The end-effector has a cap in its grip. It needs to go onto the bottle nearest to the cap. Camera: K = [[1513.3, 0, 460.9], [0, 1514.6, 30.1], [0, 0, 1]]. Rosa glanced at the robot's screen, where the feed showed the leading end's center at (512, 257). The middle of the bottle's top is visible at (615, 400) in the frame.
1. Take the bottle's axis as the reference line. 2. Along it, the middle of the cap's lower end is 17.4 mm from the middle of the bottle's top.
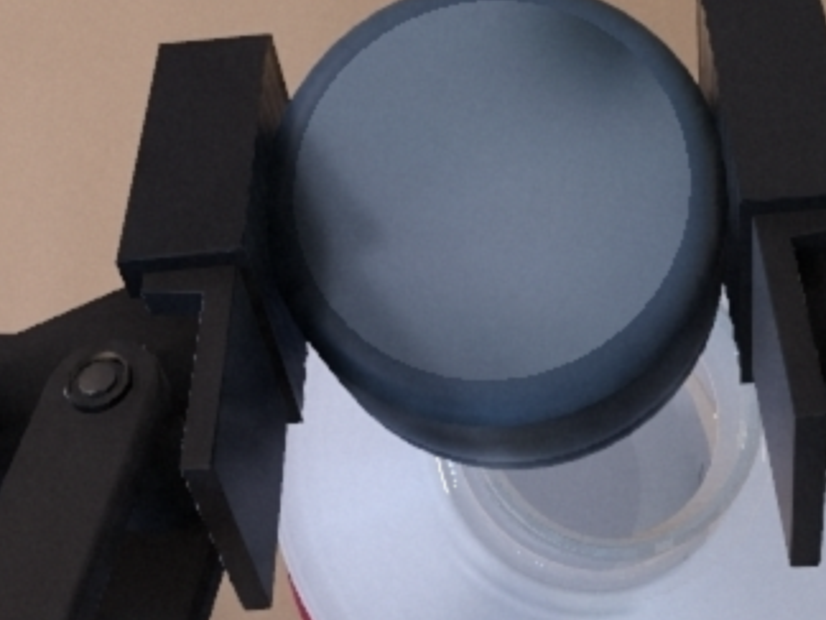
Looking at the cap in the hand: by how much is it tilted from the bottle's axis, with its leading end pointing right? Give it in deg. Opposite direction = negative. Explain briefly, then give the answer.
Leading end at (512, 257)
10 mm back along its center line: (500, 216)
If it were straight, that would be at (517, 230)
The difference has a component of 17.4 px left
At about 14.76 px/mm, that's 17.4 / 14.76 = 1.2 mm
Its rear end leans asin(1.2 / 10) = 7° that way, so its leading end points right
So: 7
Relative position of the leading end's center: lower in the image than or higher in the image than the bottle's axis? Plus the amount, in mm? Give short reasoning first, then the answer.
Leading end at (512, 257), bottle at (615, 400)
Gap along the axis ≈ 17.4 mm
Pushed straight on, it lands at (505, 293)
Its miss has a component of 107.0 px up in the image
Scale that way ≈ 12.1 px/mm
Offset = 107.0 / 12.1 = 8.8 mm
So: Higher, 8.8 mm
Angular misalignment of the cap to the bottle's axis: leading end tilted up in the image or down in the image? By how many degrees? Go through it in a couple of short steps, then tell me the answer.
Leading end at (512, 257)
10 mm back along its center line: (500, 216)
If it were straight, that would be at (517, 230)
The difference has a component of 14.8 px up in the image
At about 14.6 px/mm, that's 14.8 / 14.6 = 1.0 mm
Its rear end leans asin(1.0 / 10) = 6° that way, so its leading end points down in the image
So: Down, 6°
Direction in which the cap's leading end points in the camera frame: [0.12, 0.41, 0.90]
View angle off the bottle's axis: 8°
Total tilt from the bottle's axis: 9°
